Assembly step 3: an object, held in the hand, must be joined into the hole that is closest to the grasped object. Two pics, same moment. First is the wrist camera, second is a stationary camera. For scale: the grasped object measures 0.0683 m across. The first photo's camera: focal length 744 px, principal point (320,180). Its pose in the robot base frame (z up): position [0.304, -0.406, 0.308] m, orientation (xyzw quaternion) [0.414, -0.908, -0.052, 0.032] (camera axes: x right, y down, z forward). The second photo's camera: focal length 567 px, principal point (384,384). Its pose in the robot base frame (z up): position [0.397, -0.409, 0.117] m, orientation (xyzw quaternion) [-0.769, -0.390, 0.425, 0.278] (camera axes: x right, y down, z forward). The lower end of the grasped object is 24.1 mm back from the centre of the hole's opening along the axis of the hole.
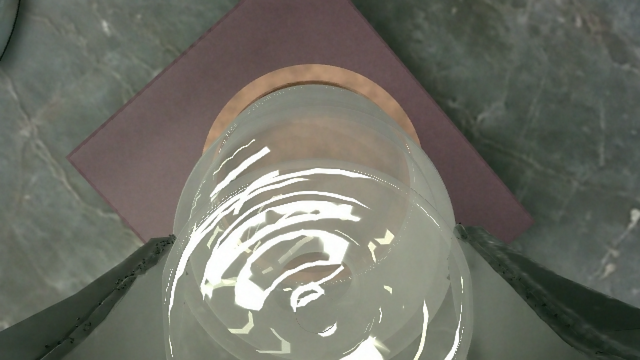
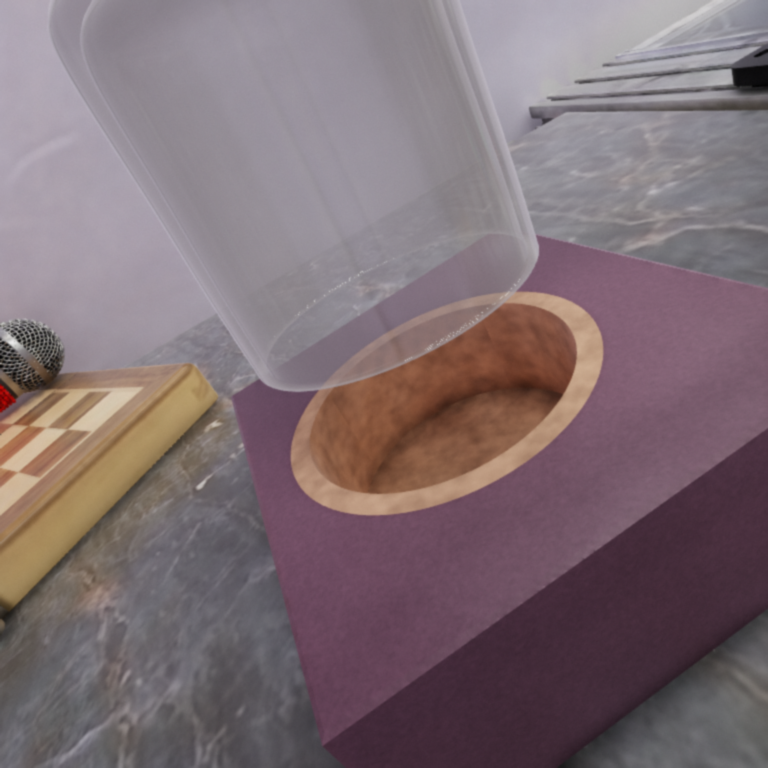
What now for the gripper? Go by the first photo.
Swing the object's back end 4 degrees up in the image, pivoting on its leading end. Shift the object 1 mm up in the image. Then guide it straight in.
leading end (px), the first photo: (313,188)
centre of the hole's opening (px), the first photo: (312,177)
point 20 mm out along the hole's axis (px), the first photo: (313,184)
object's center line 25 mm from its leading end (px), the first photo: (314,206)
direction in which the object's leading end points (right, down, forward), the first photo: [-0.01, -0.19, 0.98]
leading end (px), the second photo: (391,302)
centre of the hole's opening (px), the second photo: (433,384)
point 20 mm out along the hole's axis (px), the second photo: (398,318)
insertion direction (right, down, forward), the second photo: [0.44, 0.76, 0.49]
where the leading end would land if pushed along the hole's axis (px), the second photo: (433,383)
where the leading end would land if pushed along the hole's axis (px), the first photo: (313,179)
